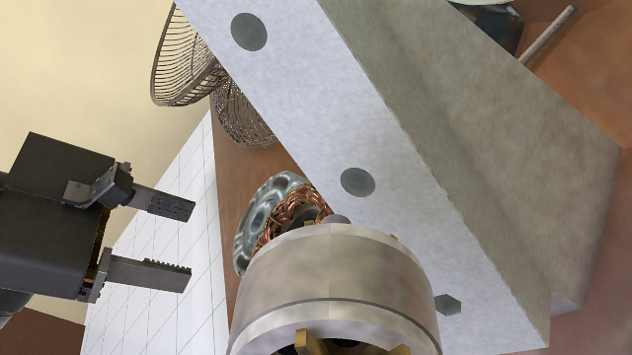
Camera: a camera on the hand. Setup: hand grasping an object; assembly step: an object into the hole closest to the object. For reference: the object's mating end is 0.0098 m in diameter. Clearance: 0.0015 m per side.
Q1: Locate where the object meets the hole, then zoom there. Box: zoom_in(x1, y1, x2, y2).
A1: zoom_in(220, 100, 450, 330)
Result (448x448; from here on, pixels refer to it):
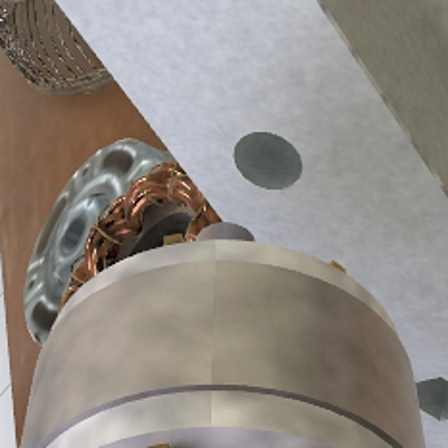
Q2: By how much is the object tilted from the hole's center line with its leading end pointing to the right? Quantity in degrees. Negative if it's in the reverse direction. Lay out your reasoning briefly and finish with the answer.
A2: Leading end at (225, 245)
30 mm back along its center line: (223, 388)
If it were straight, that would be at (158, 380)
The difference has a component of 61.6 px to the right
At about 7.16 px/mm, that's 61.6 / 7.16 = 8.6 mm
Its back end leans asin(8.6 / 30) = 17° that way, so its leading end points to the left
So: -17
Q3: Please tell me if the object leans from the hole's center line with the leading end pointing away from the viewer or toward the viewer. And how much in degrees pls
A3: 6° away
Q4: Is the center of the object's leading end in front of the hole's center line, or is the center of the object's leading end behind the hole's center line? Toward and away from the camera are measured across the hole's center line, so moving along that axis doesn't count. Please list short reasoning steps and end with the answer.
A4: Leading end at (225, 245), hole at (267, 161)
Gap along the axis ≈ 26.9 mm
Pushed straight in, it lands at (272, 150)
Its miss has a component of 11.7 px toward the viewer
Scale that way ≈ 4.25 px/mm
Offset = 11.7 / 4.25 = 2.8 mm
So: In front
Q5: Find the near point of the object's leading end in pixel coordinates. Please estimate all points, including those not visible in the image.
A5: (235, 223)
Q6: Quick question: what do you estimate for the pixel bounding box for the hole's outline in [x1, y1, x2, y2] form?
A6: [233, 131, 302, 189]
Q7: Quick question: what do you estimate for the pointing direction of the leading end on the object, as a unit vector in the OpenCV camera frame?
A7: [0.04, -0.60, 0.80]
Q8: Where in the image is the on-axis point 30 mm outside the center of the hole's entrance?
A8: (214, 269)
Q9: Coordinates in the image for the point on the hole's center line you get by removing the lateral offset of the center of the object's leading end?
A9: (220, 256)
